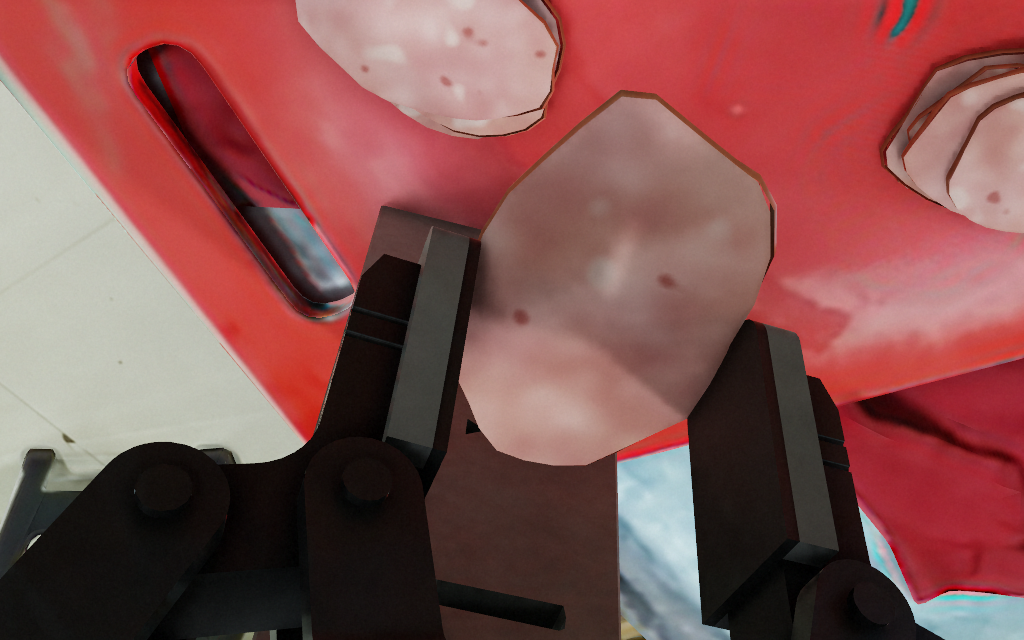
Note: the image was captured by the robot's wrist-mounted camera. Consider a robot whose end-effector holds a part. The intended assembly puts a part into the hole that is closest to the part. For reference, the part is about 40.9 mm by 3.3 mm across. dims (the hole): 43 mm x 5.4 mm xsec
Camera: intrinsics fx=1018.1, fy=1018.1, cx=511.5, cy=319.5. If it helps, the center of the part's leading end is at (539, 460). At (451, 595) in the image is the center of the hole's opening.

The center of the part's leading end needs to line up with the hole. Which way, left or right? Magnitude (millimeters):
left, 5.7 mm
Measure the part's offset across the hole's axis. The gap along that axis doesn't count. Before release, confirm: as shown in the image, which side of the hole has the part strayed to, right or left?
Right
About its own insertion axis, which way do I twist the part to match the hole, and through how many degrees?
Clockwise, through 3.0 degrees.
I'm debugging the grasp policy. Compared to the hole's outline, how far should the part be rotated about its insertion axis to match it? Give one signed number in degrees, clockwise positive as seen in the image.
3.0°
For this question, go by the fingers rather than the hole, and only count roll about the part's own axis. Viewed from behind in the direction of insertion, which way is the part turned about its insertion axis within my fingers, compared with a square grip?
Anticlockwise
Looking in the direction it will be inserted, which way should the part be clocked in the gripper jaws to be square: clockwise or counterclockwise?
Clockwise
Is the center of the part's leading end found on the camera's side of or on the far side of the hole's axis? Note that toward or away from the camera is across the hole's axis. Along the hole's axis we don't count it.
far side
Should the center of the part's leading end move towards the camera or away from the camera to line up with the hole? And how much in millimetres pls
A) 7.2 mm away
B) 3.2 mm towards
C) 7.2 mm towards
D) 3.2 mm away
B
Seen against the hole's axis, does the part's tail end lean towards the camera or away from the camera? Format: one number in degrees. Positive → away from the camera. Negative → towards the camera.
1.1
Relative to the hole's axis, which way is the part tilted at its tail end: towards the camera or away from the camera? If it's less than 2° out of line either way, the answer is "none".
none
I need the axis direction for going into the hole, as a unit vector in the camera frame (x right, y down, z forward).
[-0.25, 0.74, 0.62]
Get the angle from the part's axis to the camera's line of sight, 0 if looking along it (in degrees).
45.7°
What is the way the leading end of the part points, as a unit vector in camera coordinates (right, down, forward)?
[-0.25, 0.75, 0.61]
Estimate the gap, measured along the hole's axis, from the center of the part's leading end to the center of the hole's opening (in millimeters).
37.0 mm
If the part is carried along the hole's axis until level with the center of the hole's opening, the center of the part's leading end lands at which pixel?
(485, 593)
